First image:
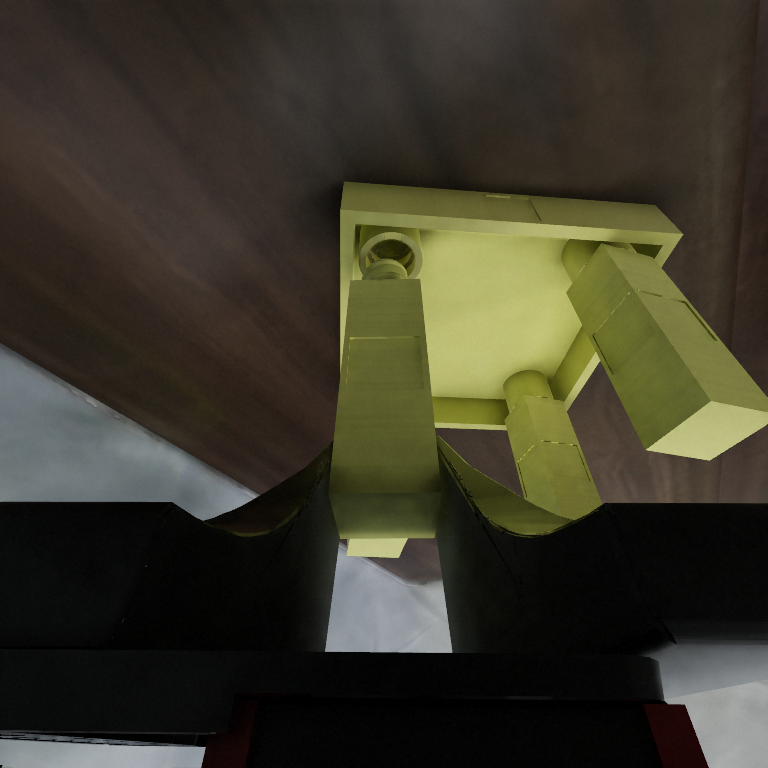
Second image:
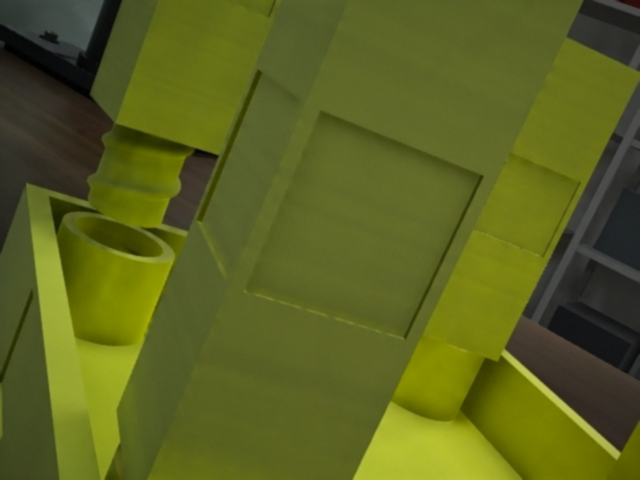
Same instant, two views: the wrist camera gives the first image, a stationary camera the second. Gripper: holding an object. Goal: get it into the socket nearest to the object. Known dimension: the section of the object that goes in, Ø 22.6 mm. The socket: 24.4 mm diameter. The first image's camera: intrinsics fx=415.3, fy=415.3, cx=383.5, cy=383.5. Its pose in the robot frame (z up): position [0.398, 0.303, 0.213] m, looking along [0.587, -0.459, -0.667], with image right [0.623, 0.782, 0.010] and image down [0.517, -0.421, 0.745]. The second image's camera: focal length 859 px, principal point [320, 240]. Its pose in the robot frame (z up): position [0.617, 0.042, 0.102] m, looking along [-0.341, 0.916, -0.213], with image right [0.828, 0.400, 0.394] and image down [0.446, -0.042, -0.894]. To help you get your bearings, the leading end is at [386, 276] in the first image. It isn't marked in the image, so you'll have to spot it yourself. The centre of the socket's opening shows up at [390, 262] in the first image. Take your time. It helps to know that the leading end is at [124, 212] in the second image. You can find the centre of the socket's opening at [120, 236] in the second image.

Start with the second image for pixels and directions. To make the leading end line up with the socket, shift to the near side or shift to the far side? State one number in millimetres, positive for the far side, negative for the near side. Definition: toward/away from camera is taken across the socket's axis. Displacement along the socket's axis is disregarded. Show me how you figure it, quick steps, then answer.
The second image: leading end at [124, 212], socket at [120, 236]
The first image: leading end at [386, 276], socket at [390, 262]
Let g be the gap along the axis, d the offset away from the second image's camera, and s the offset to the right in the second image
s ≈ -1.3 mm
In the second image it looks 6.5 mm out along the axis: 0.96 g + 0.29 d = 6.5
In the first image it looks 6.4 mm out along the axis: 0.53 g - 0.79 d + 0.3 s = 6.4
Solving: g = 7.8 mm, d = -3.4 mm
Final answer: 3.4

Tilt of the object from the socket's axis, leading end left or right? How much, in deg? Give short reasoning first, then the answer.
Leading end at [124, 212]
50 mm back along its center line: [188, 36]
If it were straight, that would be at [191, 37]
The difference has a component of 3.3 px left
At about 3.99 px/mm, that's 3.3 / 3.99 = 0.8 mm
Its back end leans asin(0.8 / 50) = 1° that way, so its leading end points right
Final answer: Right, 1°
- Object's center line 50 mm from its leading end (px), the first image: [386, 344]
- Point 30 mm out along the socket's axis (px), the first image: [392, 298]
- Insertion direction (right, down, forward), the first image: [-0.01, -0.75, 0.67]
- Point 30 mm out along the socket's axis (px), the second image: [158, 136]
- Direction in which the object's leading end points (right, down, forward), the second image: [-0.38, 0.90, 0.21]
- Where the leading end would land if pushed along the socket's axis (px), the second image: [114, 238]
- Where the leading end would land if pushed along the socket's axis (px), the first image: [386, 267]
